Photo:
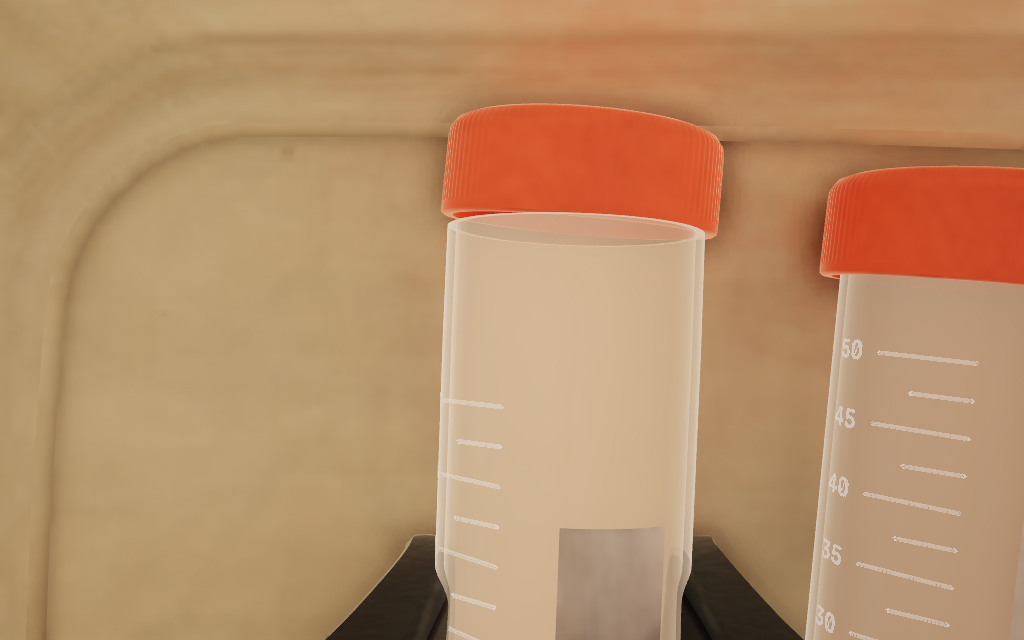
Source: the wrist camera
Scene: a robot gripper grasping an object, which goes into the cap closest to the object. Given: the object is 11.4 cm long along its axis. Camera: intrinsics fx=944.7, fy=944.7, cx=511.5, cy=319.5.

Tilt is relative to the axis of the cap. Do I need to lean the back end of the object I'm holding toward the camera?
No.
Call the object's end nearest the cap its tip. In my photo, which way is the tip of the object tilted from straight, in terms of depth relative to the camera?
Away from the camera
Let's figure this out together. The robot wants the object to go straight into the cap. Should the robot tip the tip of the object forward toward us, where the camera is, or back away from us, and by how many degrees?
Forward toward us, 4 degrees.
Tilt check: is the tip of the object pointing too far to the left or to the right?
left
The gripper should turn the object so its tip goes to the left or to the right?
So the tip goes to the right.
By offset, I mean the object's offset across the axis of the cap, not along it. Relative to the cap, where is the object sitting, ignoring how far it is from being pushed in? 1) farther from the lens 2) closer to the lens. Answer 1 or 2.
2
